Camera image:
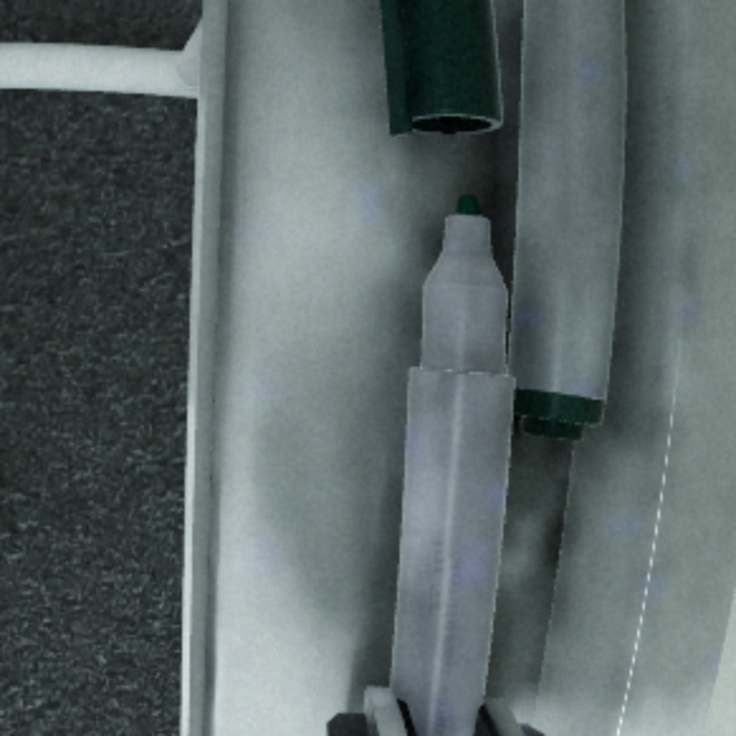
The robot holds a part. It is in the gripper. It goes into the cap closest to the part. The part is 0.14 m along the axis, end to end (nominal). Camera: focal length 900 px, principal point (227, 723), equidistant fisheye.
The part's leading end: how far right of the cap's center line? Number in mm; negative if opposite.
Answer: 2.4

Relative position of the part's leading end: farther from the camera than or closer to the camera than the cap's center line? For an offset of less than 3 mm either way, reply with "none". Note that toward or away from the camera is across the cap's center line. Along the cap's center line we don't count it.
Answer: none

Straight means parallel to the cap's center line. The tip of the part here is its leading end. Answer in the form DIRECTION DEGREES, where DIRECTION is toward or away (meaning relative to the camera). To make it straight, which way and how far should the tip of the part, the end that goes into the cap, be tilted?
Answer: toward 4

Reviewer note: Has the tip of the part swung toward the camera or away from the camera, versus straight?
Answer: The tip has swung 4° away from the camera.

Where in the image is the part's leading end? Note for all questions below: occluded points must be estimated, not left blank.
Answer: (468, 194)

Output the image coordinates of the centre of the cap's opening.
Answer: (449, 124)

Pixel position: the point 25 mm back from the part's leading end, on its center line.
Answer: (463, 341)

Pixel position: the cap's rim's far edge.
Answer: (450, 132)

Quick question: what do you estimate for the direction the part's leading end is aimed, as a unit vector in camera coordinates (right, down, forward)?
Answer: [0.01, -0.92, -0.39]

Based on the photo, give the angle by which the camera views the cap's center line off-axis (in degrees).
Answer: 78

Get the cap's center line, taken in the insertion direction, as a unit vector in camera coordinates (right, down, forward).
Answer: [-0.06, -0.90, -0.43]

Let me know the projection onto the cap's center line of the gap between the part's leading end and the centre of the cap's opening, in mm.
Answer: 12.2

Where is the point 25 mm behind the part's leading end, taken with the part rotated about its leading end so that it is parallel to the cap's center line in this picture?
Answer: (473, 342)

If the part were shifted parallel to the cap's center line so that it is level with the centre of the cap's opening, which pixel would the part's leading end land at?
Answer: (464, 124)
